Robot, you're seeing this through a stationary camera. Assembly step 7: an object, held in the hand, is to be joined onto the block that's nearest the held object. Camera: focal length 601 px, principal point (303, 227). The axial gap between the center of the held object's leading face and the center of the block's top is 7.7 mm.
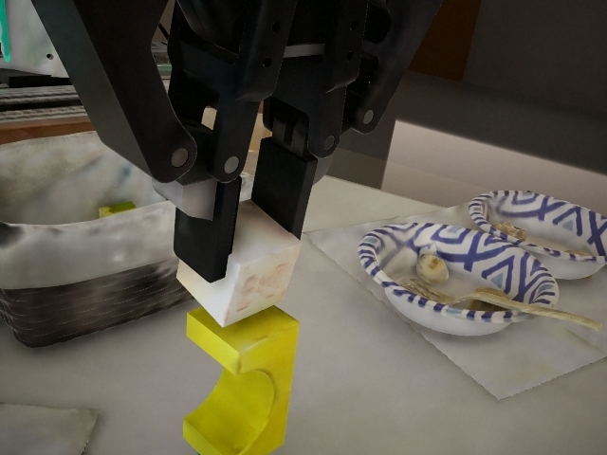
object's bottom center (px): (229, 289)
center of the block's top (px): (243, 317)
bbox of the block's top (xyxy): [185, 287, 300, 352]
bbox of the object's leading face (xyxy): [175, 256, 282, 329]
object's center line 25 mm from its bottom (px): (244, 236)
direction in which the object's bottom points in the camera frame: [-0.27, 0.79, 0.56]
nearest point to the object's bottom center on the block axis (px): (245, 299)
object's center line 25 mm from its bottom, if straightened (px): (233, 228)
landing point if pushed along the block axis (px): (228, 307)

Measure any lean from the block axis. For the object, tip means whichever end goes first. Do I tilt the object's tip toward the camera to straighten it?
Yes.

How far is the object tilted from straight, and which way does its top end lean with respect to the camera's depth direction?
10 degrees, top end toward the camera

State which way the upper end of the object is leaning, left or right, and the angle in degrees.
Right, 9 degrees

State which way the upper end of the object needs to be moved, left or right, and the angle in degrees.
Left, 9 degrees

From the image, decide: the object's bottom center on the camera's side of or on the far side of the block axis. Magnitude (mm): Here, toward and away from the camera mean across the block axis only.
far side, 6 mm
